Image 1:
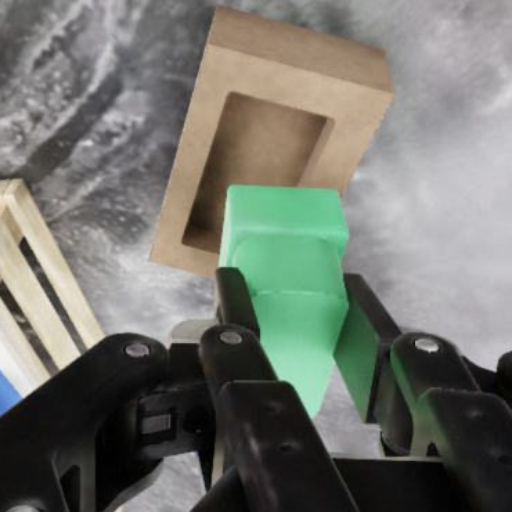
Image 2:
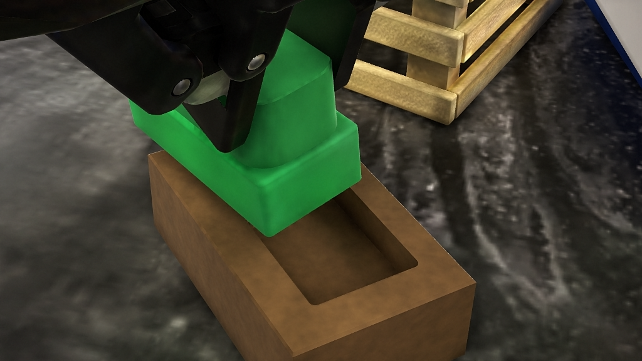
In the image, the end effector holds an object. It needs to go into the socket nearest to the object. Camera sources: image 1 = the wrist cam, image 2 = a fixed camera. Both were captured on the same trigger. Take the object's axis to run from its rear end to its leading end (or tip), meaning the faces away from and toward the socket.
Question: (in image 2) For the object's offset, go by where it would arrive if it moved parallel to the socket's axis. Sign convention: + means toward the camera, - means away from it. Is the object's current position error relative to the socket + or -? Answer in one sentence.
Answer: The error is -.
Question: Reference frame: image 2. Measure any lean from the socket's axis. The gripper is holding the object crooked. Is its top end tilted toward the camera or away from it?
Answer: toward
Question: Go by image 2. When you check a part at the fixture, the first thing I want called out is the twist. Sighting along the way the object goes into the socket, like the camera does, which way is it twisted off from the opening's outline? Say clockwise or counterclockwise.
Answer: counterclockwise
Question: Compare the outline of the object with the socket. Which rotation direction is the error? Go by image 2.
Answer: Counterclockwise
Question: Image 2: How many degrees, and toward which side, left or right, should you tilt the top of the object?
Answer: 6 degrees, right
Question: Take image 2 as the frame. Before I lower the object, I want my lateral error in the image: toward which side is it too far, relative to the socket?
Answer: The left.
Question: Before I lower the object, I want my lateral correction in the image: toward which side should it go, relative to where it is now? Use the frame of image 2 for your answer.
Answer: The right.
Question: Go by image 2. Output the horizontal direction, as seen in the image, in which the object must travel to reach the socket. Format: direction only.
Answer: right
